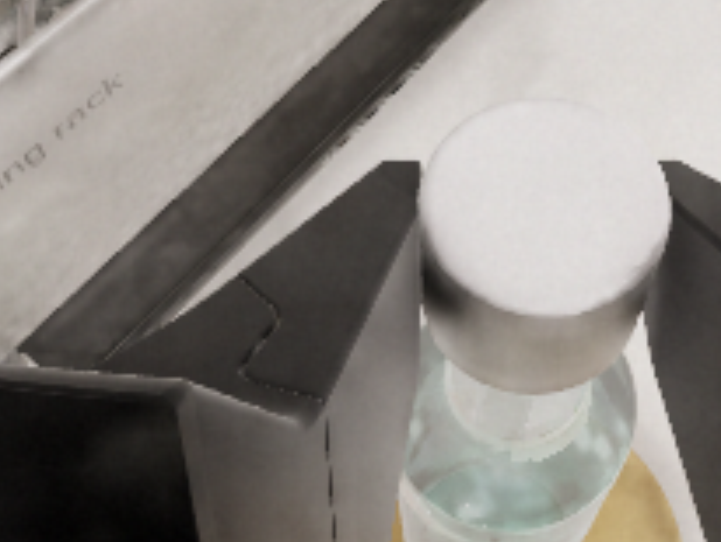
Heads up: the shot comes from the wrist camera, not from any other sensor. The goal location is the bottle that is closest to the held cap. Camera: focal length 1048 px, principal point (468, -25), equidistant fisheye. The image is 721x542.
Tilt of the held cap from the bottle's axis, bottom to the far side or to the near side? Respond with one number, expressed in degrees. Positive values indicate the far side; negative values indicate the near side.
1
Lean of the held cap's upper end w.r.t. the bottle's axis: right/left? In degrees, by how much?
0°
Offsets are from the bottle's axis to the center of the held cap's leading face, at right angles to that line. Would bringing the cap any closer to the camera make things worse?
Yes
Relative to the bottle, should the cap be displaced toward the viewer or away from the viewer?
Away from the viewer
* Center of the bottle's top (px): (527, 330)
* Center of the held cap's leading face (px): (531, 293)
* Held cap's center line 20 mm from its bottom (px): (545, 202)
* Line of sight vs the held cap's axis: 24°
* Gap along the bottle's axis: 17 mm
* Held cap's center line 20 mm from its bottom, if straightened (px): (547, 198)
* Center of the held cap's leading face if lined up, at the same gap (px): (539, 268)
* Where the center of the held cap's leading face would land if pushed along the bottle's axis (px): (520, 353)
